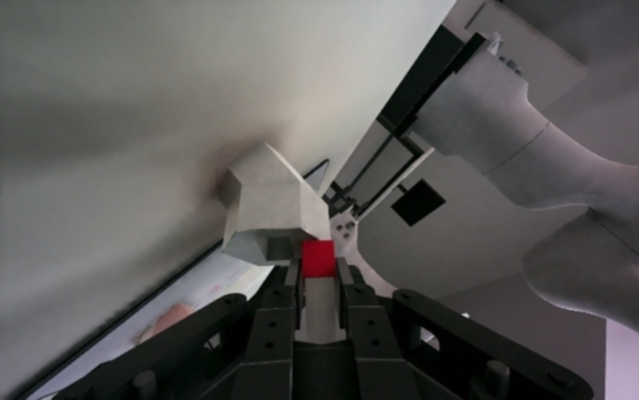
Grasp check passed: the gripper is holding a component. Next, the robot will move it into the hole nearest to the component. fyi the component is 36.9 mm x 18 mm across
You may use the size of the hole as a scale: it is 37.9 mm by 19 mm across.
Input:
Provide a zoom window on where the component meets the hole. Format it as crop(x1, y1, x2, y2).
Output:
crop(240, 190, 430, 380)
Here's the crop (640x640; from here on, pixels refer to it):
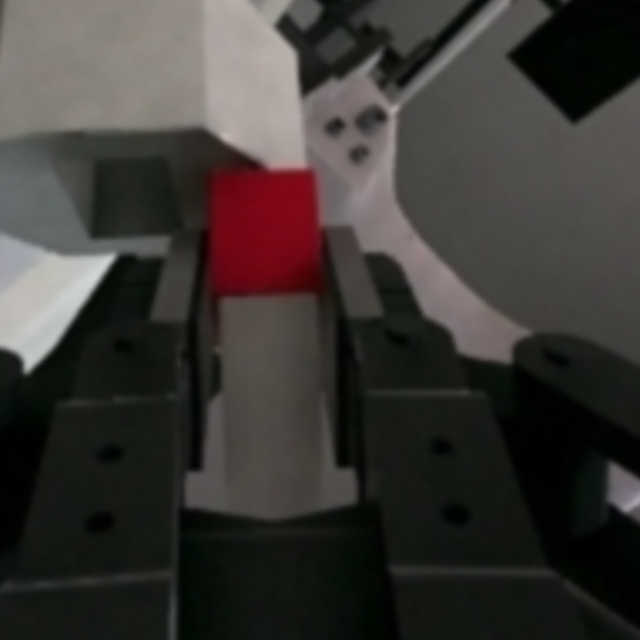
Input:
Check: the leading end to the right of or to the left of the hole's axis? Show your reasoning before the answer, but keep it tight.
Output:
Leading end at (259, 209), hole at (124, 202)
Gap along the axis ≈ 1.4 mm
Pushed straight in, it lands at (259, 201)
Its miss has a component of 134.5 px to the right
Scale that way ≈ 5.47 px/mm
Offset = 134.5 / 5.47 = 24.6 mm
Final answer: right
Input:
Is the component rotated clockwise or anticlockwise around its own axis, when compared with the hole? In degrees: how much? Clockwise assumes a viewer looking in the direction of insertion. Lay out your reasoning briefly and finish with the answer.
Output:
Across its leading end, its midline runs from (211, 210) to (308, 207)
Matched to the hole, that would run from (211, 211) to (308, 206)
So it's rolled about 2° clockwise
Final answer: 2° clockwise
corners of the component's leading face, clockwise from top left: (208, 170), (316, 167), (302, 240), (213, 243)
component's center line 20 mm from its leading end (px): (264, 319)
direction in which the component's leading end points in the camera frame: [-0.04, -0.85, 0.53]
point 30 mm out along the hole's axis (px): (120, 376)
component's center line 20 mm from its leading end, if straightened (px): (266, 319)
